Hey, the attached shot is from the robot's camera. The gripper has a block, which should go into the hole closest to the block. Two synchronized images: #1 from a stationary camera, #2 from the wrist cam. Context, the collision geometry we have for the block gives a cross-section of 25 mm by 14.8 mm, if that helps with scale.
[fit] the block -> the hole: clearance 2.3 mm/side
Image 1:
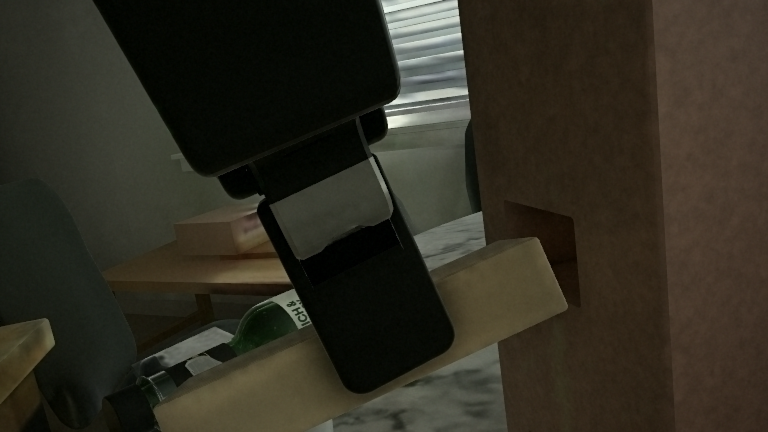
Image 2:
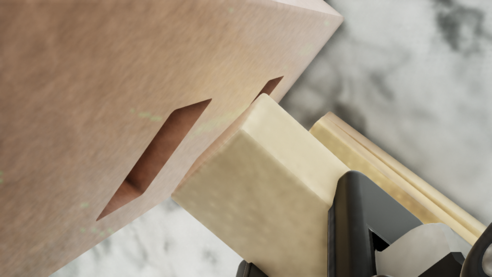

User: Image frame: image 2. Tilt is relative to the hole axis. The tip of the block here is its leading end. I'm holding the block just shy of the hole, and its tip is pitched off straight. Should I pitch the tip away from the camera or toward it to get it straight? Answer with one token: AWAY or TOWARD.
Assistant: AWAY

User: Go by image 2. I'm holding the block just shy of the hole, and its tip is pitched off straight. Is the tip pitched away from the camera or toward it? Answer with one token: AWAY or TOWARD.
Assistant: TOWARD

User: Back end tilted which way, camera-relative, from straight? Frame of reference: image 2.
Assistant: Away from the camera.

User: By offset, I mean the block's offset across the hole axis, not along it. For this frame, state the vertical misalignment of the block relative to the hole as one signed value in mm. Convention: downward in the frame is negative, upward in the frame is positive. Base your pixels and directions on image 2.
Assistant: +10.0 mm

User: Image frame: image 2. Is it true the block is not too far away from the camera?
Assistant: Yes

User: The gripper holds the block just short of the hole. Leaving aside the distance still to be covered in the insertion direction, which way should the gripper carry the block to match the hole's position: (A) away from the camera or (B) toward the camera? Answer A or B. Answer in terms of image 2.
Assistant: A

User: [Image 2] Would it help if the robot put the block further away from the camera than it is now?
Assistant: Yes
